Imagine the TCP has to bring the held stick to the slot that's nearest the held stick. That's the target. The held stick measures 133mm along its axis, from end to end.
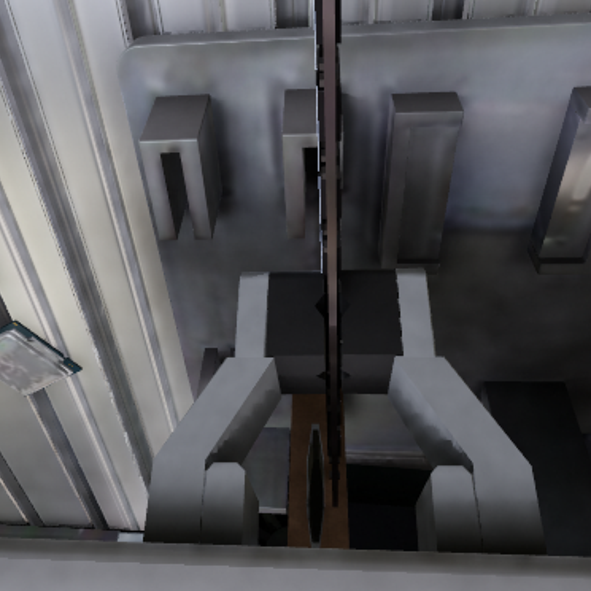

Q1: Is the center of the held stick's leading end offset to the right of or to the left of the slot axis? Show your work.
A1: Leading end at (333, 449), slot at (315, 482)
Gap along the axis ≈ 4.7 mm
Pushed straight in, it lands at (333, 459)
Its miss has a component of 18.7 px to the right
Scale that way ≈ 3.87 px/mm
Offset = 18.7 / 3.87 = 4.8 mm
Final answer: Right
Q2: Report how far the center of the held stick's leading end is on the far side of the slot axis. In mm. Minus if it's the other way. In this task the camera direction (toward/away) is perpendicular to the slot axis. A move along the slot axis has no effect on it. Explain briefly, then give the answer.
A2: Leading end at (333, 449), slot at (315, 482)
Gap along the axis ≈ 4.7 mm
Pushed straight in, it lands at (333, 459)
Its miss has a component of 23.2 px further from the camera
Scale that way ≈ 3.54 px/mm
Offset = 23.2 / 3.54 = 6.6 mm
Final answer: 6.6
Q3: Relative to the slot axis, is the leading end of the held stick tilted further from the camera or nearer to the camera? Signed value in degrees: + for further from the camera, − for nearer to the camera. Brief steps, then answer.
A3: If it were straight, the held stick would be seen about 31° from end-on
It's seen about 28° from end-on
Its back end leans 31 - 28 = 3° nearer to the camera, so its leading end points further from the camera
Final answer: 3
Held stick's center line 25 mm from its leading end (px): (333, 397)
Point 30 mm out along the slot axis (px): (313, 415)
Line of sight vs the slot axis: 28°
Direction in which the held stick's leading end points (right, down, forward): [0.09, 0.70, 0.71]
